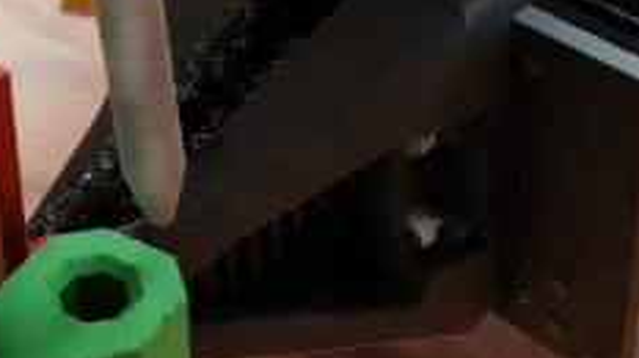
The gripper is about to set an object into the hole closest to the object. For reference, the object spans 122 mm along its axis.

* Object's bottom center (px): (161, 221)
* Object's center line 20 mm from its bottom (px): (133, 39)
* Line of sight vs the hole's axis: 46°
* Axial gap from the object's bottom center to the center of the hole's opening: 4.1 mm
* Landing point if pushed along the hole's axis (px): (162, 252)
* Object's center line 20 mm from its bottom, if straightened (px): (156, 51)

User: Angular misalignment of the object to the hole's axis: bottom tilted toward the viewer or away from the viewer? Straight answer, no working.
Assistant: Toward

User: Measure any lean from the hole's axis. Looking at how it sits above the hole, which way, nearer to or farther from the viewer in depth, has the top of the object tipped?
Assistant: Away from the viewer

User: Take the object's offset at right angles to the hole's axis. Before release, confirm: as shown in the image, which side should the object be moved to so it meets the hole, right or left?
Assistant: Left

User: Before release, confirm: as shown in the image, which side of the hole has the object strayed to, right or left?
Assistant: Right

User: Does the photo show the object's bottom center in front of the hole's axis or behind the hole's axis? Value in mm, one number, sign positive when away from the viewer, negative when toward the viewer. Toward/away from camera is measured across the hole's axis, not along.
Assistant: +4.7

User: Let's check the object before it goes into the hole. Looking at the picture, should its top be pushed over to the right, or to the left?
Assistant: Right

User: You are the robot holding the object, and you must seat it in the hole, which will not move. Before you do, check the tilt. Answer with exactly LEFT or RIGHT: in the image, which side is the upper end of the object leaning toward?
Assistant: LEFT
